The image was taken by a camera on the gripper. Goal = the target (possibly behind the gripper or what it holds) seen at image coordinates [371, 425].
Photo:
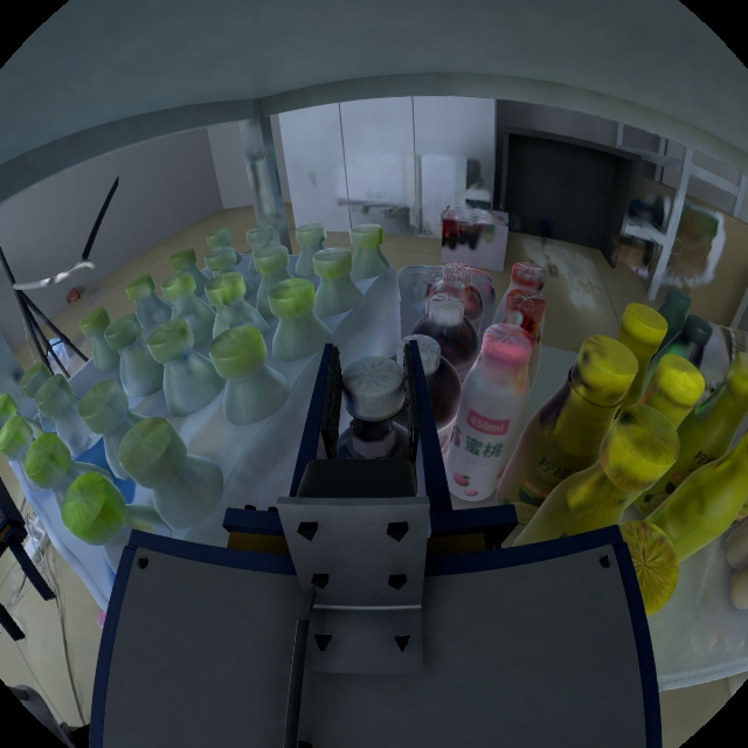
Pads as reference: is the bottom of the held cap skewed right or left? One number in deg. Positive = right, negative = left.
1
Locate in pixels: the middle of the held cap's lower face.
(374, 399)
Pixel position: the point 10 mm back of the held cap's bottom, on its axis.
(373, 386)
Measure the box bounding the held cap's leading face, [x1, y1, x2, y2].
[345, 379, 404, 422]
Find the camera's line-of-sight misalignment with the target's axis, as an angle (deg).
39
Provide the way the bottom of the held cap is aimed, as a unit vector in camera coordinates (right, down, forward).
[0.07, 0.74, 0.67]
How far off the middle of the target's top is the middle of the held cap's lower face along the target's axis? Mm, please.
21.8 mm
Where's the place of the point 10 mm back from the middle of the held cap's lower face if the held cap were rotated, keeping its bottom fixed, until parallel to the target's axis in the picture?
(373, 386)
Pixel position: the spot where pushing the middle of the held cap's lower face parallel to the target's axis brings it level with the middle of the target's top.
(377, 425)
